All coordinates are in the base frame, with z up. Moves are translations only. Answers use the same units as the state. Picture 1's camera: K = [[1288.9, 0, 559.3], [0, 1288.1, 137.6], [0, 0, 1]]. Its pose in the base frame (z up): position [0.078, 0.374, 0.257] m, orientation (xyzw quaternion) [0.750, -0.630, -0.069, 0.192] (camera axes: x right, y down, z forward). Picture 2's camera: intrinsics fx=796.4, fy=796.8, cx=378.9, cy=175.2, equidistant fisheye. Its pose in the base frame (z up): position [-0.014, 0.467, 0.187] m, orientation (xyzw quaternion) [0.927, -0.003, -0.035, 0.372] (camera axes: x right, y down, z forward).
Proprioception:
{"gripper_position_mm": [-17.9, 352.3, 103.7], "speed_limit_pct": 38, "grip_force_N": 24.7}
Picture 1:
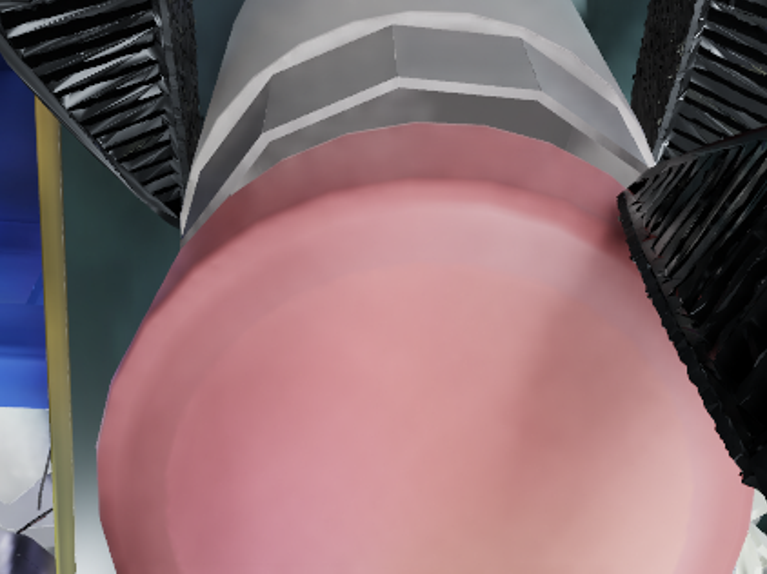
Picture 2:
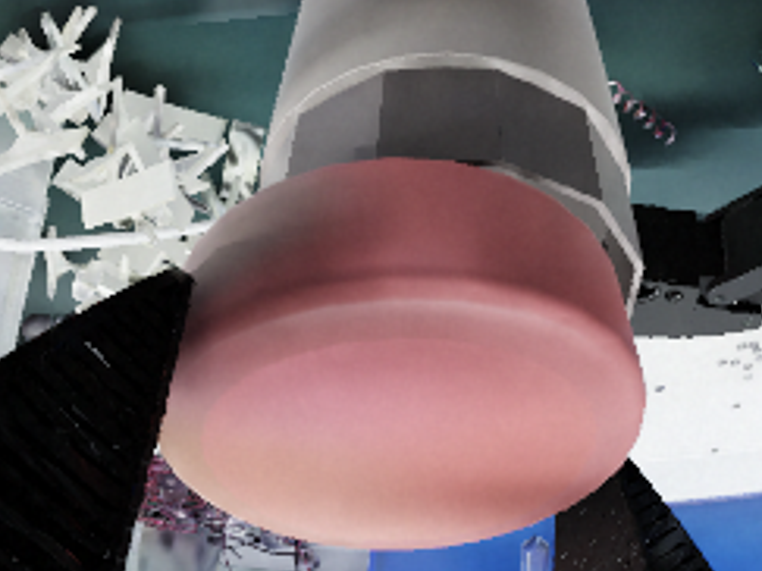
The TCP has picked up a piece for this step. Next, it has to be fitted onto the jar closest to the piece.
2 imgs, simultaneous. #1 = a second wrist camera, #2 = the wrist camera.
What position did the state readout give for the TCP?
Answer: [-17.9, 352.3, 103.7]
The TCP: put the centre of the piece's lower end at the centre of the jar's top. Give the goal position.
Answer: [-9.5, 353.1, 98.3]
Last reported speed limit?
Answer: 38%
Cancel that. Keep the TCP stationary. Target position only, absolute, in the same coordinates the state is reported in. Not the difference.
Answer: [-17.9, 352.3, 103.7]
